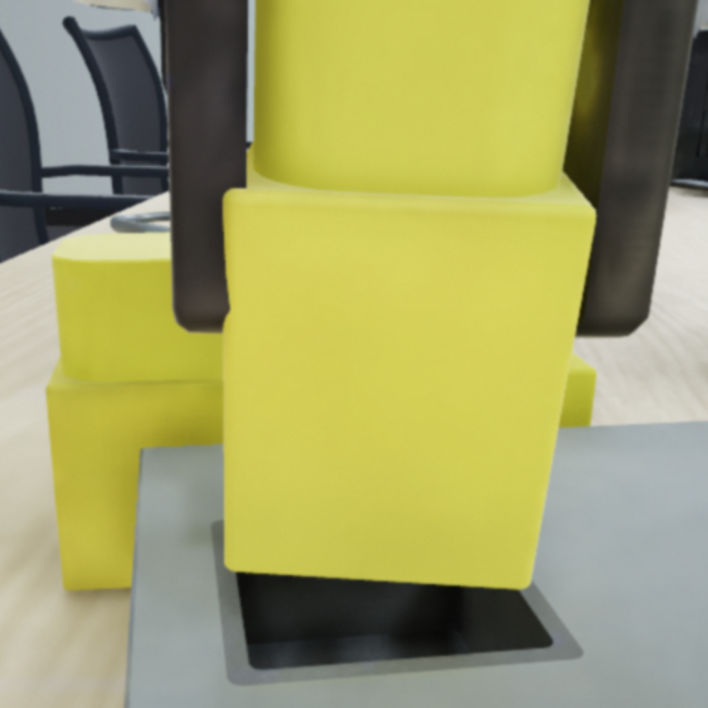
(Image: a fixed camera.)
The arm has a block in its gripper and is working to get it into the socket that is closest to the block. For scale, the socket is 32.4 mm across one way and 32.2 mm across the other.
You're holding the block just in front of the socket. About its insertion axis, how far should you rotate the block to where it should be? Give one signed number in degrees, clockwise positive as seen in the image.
-11°
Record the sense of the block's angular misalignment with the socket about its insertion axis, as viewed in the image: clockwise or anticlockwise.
clockwise
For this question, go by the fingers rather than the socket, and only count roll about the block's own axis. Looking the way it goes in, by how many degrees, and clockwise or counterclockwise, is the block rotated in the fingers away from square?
It's rotated 7° clockwise away from square.
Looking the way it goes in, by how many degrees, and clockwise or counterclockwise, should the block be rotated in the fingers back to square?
It should be rotated 7° counterclockwise back to square.
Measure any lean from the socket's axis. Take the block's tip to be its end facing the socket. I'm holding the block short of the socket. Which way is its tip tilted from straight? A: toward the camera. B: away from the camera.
B
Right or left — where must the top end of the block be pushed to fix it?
It must be pushed to the left.
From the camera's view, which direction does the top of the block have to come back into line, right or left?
Left
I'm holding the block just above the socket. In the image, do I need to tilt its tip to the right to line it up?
Yes
